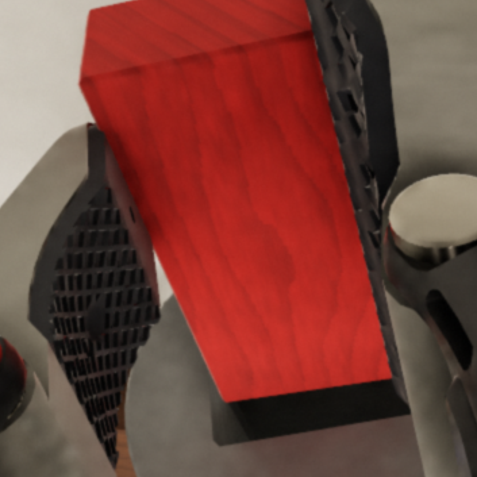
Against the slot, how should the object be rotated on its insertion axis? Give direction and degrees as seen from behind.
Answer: Anticlockwise 2°
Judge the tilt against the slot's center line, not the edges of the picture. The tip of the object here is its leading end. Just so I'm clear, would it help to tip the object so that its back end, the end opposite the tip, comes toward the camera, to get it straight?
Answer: Yes
